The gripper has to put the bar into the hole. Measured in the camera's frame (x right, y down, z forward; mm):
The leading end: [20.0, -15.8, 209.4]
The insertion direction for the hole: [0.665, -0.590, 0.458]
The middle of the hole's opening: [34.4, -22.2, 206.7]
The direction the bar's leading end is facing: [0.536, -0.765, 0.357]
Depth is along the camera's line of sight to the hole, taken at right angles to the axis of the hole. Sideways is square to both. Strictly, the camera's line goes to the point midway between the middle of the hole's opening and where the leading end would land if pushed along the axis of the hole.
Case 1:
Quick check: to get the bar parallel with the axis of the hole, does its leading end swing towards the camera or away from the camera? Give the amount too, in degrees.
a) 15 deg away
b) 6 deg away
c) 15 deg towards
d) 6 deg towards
b

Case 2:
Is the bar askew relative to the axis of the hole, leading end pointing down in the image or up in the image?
Up

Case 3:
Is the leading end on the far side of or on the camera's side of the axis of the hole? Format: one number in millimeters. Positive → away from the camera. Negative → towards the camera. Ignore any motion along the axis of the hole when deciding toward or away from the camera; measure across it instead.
9.2
